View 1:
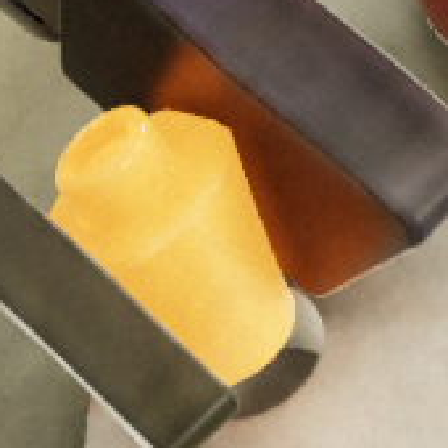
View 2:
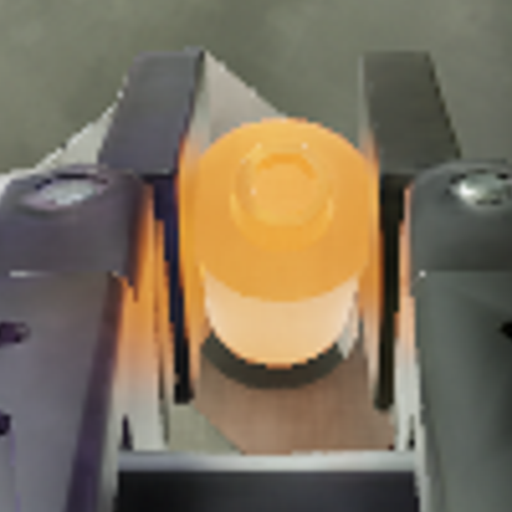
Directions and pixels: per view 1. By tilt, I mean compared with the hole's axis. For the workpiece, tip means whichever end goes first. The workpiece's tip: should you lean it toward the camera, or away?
away
